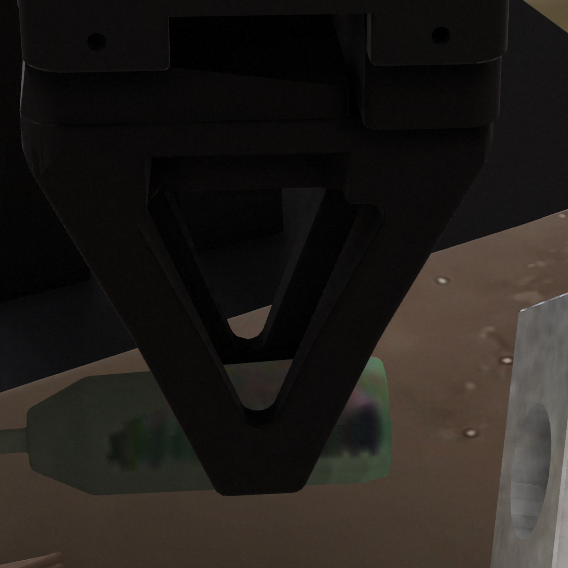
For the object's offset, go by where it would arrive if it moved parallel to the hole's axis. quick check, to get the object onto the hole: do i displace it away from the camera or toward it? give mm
toward the camera, 4.9 mm

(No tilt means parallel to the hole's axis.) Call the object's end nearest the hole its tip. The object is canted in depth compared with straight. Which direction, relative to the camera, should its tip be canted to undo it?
Away from the camera

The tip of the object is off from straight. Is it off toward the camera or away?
toward

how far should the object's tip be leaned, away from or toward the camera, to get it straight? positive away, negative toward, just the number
+6°

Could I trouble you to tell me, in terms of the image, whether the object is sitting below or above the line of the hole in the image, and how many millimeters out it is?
Above, 5.9 mm

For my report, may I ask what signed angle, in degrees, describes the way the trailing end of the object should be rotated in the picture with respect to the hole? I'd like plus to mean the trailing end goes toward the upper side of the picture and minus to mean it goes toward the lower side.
+11°

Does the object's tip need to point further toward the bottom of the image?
Yes
